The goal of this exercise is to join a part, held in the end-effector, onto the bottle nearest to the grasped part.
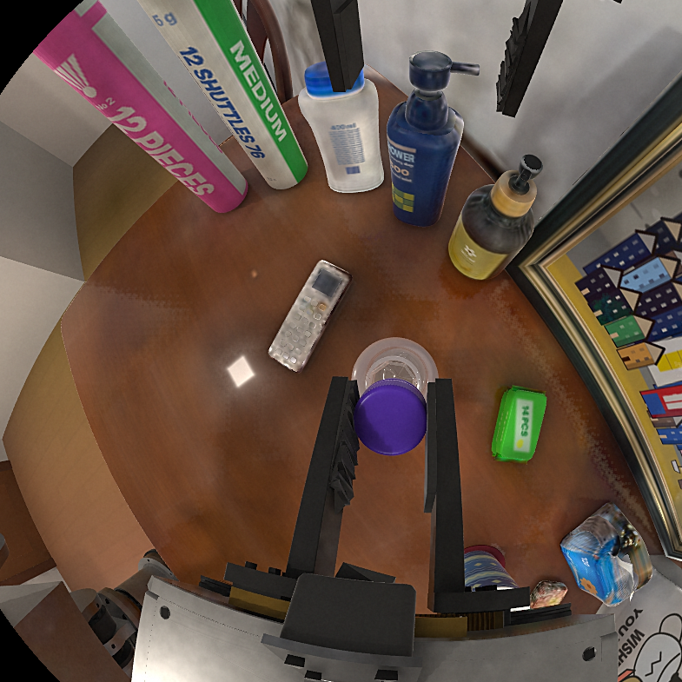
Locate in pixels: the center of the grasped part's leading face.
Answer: (392, 410)
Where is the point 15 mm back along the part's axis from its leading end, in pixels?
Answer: (390, 421)
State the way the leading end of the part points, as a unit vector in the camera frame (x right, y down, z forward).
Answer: [0.09, -0.10, 0.99]
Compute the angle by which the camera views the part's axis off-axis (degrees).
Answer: 17 degrees
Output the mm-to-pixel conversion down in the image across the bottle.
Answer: 2.0
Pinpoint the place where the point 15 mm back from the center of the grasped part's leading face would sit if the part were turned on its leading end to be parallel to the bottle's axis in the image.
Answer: (391, 415)
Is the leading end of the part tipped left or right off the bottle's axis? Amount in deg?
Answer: right, 3 degrees
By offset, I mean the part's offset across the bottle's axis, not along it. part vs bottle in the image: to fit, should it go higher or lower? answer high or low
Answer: high
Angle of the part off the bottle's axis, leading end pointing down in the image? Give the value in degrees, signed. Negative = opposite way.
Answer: -9
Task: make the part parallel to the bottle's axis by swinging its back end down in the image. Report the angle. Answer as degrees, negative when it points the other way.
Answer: -9
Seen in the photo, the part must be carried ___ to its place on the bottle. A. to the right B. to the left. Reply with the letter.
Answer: B
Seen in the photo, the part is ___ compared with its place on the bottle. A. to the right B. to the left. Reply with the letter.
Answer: A
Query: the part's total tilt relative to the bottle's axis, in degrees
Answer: 9 degrees
